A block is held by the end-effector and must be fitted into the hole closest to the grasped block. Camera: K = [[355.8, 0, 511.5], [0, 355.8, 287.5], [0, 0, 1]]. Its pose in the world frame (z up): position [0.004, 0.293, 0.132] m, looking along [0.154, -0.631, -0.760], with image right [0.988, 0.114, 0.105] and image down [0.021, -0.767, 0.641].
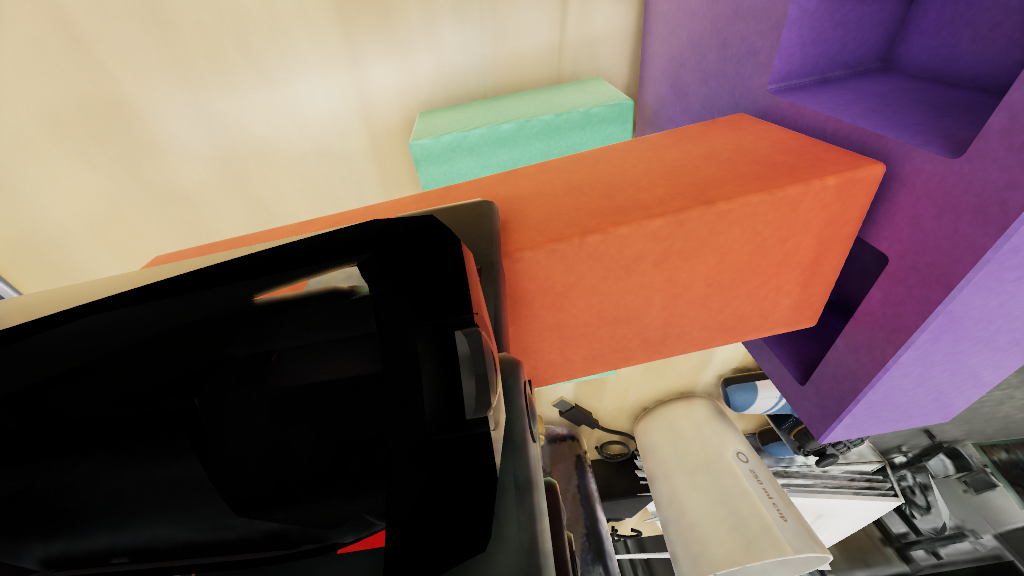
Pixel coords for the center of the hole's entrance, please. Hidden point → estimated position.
[773, 272]
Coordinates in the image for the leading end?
[778, 214]
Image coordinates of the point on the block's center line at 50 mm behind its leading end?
[564, 264]
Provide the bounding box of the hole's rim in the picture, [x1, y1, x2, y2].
[712, 162, 893, 388]
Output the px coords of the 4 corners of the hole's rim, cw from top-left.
[745, 162], [893, 257], [802, 388], [712, 280]
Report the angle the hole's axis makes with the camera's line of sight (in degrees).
55°
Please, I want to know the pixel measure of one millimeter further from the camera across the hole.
2.9
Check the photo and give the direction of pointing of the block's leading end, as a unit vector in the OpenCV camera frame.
[0.97, -0.23, -0.03]
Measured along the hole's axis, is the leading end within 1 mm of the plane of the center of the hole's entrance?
yes
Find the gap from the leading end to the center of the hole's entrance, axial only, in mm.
1.0 mm
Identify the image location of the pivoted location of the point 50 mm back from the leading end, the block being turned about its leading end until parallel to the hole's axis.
[563, 255]
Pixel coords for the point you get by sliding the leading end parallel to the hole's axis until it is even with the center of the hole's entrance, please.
[783, 213]
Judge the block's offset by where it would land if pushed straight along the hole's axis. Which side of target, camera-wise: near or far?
Near.
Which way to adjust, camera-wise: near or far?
Far.
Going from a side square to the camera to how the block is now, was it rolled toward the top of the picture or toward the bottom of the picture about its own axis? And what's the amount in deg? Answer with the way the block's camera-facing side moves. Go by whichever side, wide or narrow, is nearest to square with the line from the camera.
down, 36°
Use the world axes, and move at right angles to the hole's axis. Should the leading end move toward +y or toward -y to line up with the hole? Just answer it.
-y
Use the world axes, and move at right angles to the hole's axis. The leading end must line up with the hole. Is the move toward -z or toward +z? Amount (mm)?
+z, 3.7 mm
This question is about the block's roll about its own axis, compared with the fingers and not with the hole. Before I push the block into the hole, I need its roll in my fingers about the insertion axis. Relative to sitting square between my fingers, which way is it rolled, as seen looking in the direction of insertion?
Counterclockwise
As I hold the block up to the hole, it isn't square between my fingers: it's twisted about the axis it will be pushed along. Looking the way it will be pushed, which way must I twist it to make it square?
Clockwise
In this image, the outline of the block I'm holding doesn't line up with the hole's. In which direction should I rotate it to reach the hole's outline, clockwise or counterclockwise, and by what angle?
Clockwise, 3°.
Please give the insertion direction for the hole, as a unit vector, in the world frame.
[0.96, 0.27, 0.00]
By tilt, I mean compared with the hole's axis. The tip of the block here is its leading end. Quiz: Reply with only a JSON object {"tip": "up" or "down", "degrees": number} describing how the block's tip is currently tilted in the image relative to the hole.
{"tip": "up", "degrees": 2}
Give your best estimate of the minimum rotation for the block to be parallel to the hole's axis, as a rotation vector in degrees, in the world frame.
[0, -1, -2]
